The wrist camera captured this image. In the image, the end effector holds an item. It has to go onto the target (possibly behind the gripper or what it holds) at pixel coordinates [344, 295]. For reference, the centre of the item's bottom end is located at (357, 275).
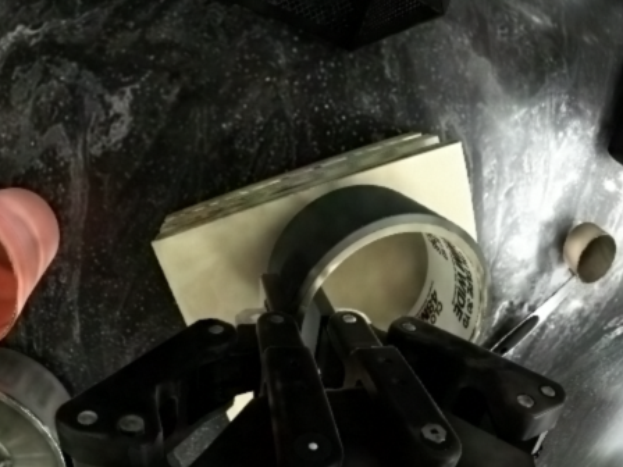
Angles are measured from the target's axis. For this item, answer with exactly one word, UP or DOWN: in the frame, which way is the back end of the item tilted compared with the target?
DOWN
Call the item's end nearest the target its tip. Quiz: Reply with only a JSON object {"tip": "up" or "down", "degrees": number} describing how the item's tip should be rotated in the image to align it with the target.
{"tip": "down", "degrees": 2}
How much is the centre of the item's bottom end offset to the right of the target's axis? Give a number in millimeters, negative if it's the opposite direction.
+4.2
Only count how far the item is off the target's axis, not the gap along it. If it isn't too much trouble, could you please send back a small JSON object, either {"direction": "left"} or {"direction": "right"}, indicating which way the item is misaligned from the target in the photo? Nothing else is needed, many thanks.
{"direction": "right"}
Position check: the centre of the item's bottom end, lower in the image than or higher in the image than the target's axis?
Higher
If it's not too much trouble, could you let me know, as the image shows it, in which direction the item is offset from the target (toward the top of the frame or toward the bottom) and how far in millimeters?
Toward the top of the frame, 11.9 mm
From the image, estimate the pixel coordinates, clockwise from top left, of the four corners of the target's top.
(150, 242), (462, 139), (484, 335), (228, 423)
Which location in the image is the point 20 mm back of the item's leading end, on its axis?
(371, 293)
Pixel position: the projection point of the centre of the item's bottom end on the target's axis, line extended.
(346, 298)
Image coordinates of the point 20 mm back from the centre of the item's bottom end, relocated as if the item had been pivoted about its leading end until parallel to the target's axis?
(371, 292)
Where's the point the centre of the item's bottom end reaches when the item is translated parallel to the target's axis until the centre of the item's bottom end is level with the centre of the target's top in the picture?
(355, 272)
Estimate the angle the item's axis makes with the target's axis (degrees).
2
